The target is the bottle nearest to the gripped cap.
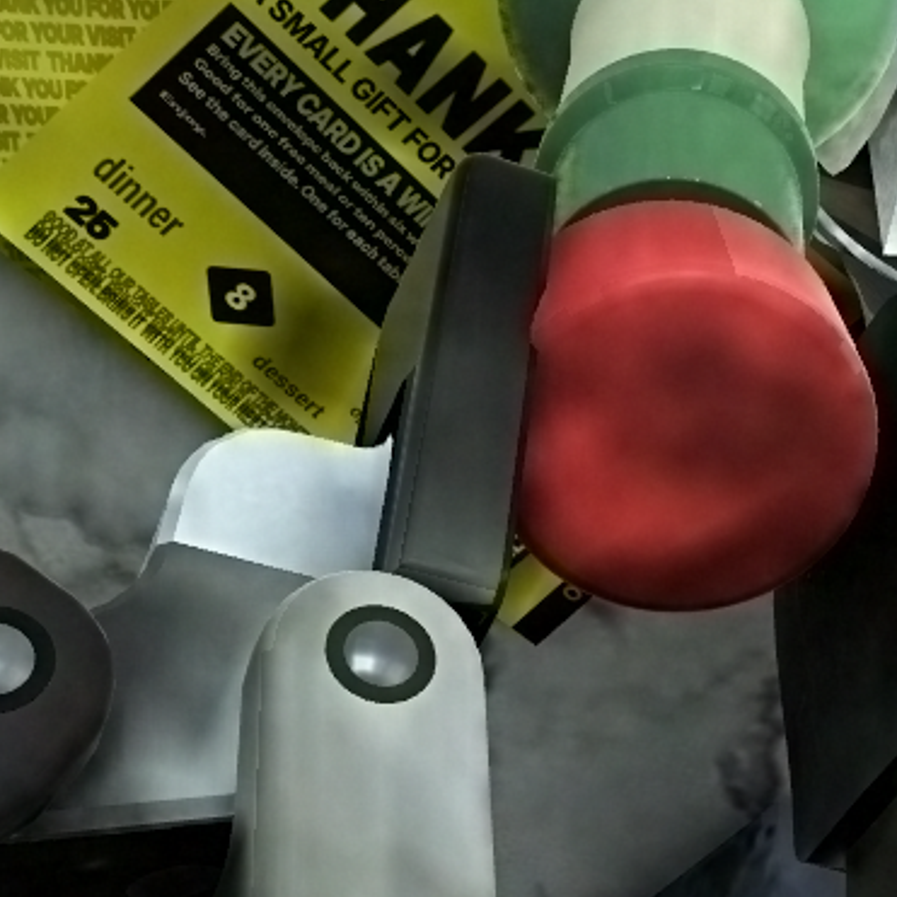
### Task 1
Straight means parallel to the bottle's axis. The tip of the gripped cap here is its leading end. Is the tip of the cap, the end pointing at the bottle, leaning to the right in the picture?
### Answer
No
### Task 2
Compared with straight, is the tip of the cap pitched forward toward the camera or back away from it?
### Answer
The tip is pitched back away from the camera.
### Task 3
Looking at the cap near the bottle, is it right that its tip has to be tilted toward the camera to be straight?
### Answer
Yes
